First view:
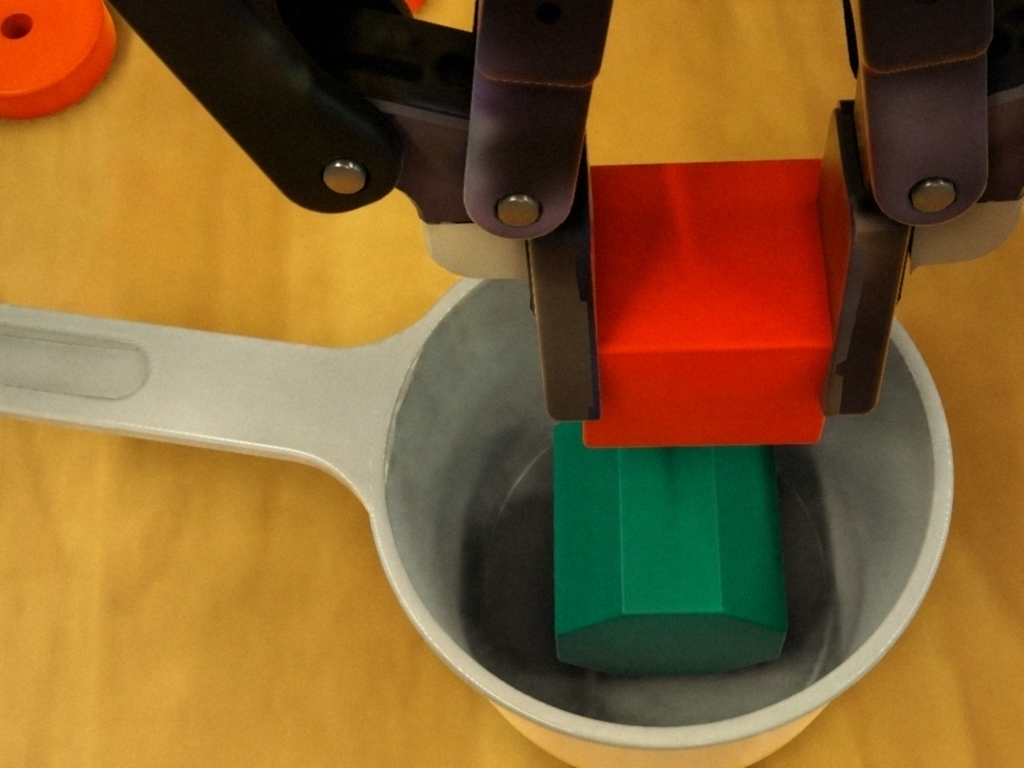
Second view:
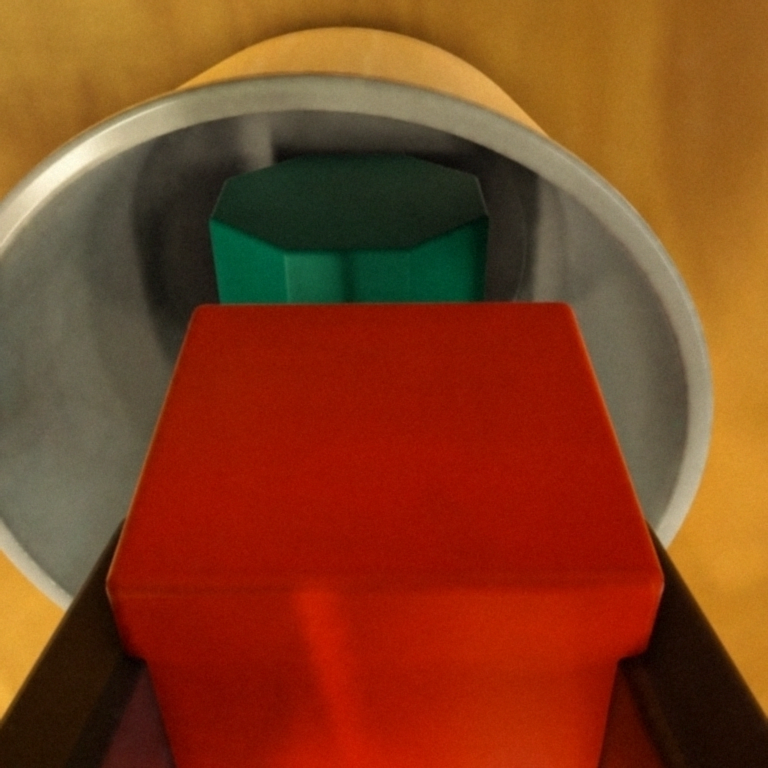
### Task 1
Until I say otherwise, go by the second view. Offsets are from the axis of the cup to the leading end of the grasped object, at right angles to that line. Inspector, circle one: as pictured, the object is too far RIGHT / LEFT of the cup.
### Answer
Right
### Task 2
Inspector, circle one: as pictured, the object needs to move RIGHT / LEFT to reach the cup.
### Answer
Left
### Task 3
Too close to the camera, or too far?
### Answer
Too close.
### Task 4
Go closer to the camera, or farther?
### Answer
Farther.
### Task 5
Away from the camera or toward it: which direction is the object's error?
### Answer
Toward the camera.
